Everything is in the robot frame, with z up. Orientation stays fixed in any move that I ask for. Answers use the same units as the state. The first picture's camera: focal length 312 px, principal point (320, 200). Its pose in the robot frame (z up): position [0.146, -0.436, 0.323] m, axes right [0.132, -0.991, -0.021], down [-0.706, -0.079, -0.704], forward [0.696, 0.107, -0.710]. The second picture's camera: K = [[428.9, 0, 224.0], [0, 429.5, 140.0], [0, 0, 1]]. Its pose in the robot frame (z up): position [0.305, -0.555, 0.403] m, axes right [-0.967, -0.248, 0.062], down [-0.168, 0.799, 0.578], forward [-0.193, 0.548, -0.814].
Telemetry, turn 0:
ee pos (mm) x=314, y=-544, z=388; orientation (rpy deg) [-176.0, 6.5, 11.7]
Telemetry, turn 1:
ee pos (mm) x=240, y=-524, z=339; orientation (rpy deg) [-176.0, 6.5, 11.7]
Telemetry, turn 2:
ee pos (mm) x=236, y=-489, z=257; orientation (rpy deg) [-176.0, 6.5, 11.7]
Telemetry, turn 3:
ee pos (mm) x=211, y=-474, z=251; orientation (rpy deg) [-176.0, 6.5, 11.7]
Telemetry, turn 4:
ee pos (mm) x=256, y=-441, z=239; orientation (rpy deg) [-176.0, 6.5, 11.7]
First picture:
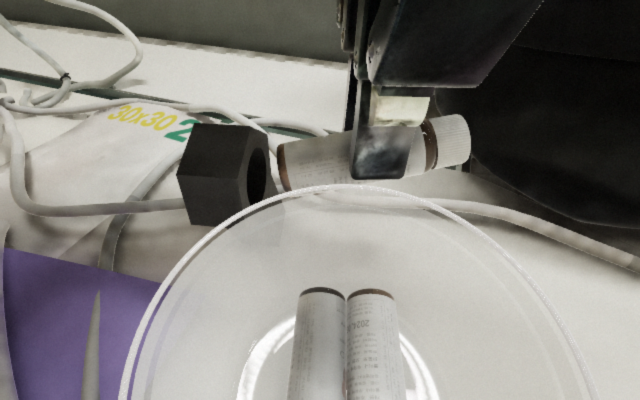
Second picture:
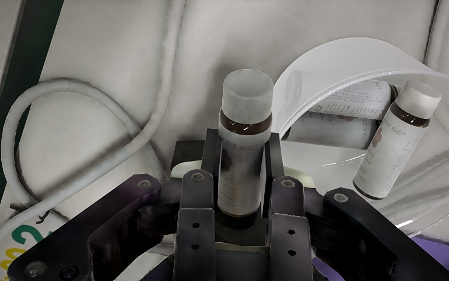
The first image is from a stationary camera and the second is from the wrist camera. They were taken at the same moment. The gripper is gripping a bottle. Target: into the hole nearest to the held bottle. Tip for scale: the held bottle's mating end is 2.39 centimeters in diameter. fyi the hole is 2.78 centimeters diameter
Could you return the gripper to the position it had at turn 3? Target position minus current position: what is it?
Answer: x=-45, y=-33, z=12
